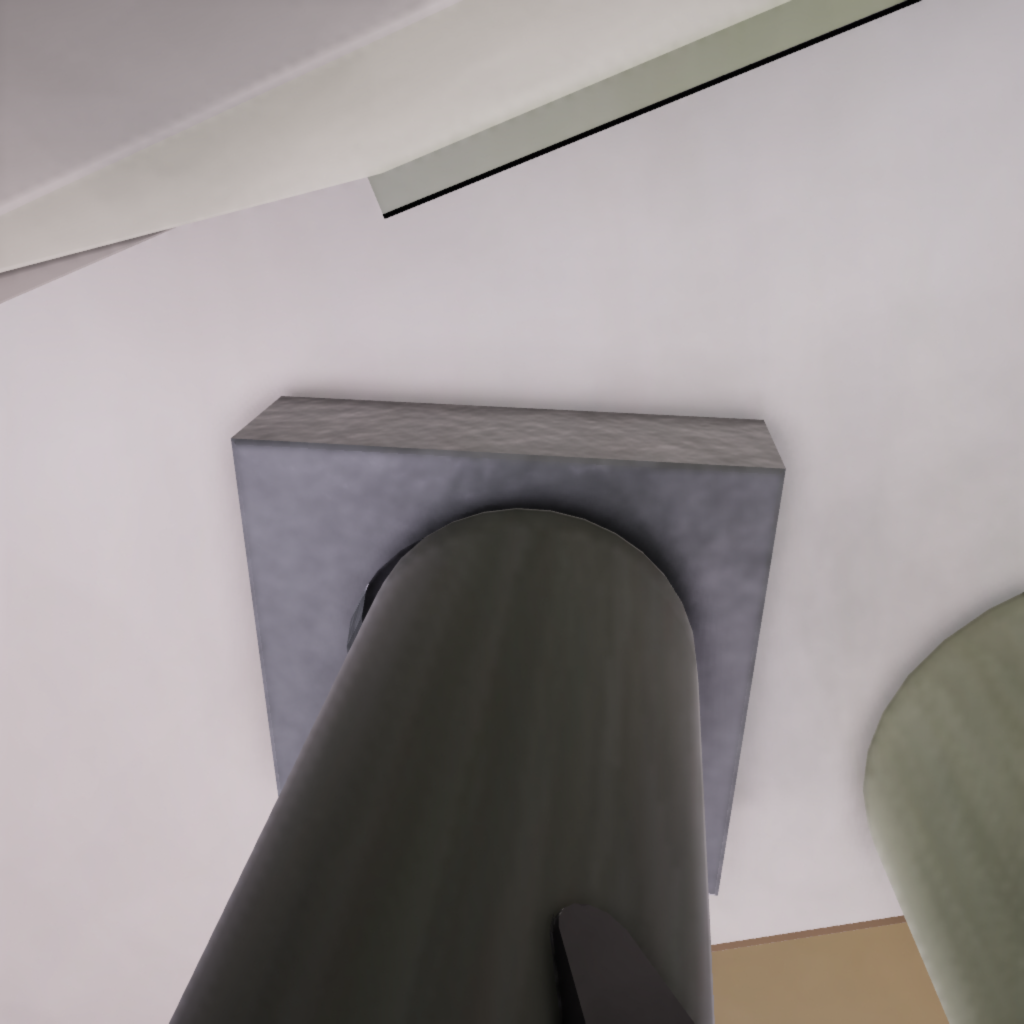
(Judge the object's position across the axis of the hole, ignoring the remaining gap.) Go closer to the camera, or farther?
Farther.
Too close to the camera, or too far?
Too close.
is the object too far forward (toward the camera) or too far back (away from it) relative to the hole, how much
too far forward, 7 mm
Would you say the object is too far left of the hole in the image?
No
